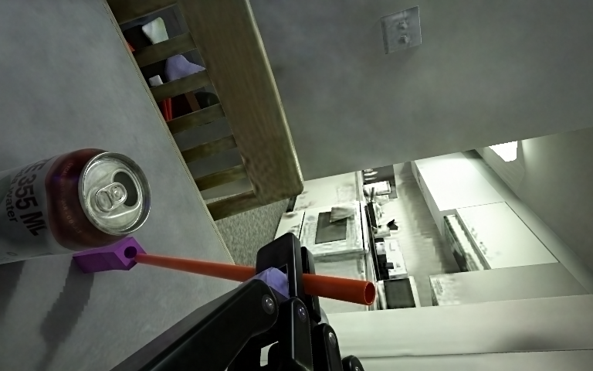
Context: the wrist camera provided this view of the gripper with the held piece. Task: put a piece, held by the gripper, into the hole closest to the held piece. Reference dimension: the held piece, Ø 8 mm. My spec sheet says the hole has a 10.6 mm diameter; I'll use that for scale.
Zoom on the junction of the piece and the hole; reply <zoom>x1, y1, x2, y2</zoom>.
<zoom>90, 200, 190, 300</zoom>
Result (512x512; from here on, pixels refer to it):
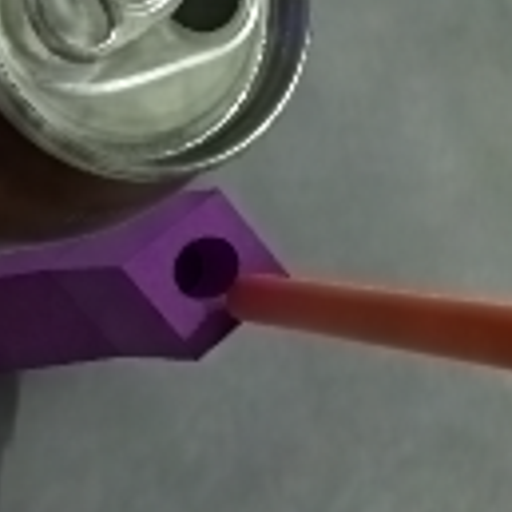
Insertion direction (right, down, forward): [-0.77, 0.15, 0.62]
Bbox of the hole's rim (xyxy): [173, 236, 239, 300]
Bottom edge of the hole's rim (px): (203, 300)
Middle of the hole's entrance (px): (207, 268)
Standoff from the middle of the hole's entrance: 4 mm
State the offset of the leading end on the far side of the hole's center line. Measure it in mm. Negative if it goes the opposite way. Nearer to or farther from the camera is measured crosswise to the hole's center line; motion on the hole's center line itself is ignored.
6
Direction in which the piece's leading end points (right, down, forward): [-0.71, 0.11, 0.69]
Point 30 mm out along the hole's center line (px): (289, 265)
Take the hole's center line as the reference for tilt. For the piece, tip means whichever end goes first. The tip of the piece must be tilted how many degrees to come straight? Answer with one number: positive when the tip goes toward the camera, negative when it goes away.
+5°
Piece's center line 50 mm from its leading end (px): (369, 315)
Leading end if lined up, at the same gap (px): (217, 267)
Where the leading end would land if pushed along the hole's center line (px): (240, 297)
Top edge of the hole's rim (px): (210, 236)
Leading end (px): (250, 297)
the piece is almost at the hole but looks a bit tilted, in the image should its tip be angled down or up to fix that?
its tip should be angled down.
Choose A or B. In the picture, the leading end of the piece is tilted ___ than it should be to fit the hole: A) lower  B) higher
B
